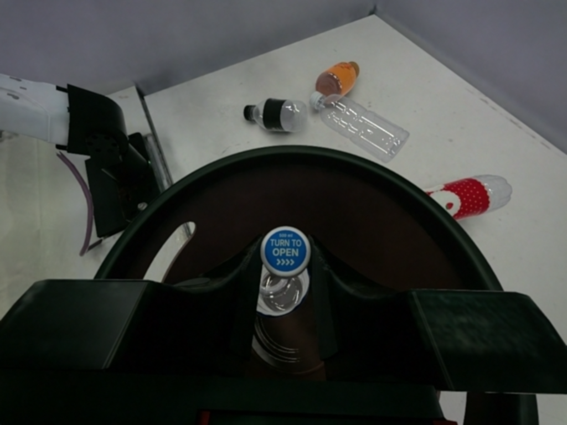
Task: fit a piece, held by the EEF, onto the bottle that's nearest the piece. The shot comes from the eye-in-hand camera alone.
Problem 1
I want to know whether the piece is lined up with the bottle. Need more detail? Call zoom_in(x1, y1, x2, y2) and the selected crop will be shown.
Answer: zoom_in(240, 200, 370, 330)
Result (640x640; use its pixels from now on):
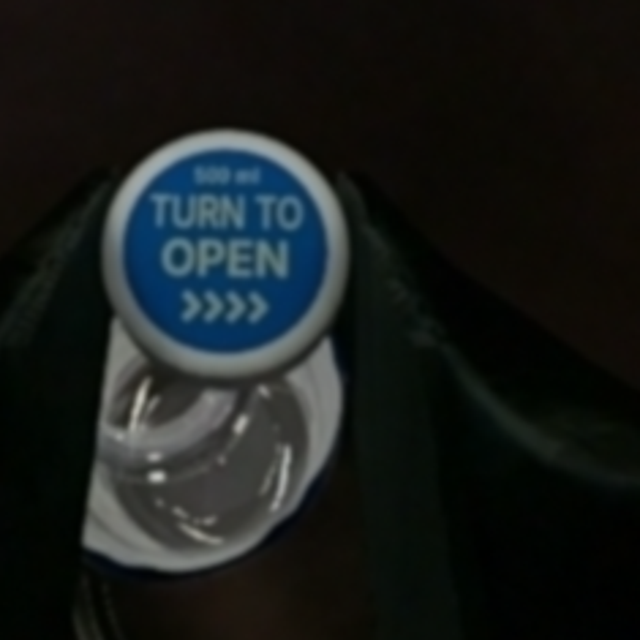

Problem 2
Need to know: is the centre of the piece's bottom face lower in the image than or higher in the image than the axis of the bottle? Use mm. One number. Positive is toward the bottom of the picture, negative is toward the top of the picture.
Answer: -8.9

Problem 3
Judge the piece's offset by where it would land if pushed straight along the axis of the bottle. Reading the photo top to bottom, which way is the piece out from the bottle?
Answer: Toward the top

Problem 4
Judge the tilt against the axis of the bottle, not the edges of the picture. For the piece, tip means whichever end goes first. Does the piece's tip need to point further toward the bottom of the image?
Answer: Yes

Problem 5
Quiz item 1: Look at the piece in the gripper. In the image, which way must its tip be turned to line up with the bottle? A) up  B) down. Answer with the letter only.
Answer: B
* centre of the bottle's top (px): [138, 344]
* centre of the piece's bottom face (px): [227, 269]
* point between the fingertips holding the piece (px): [228, 161]
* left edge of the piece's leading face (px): [110, 270]
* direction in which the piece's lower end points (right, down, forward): [0.03, 0.36, 0.93]
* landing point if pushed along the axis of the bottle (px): [228, 277]
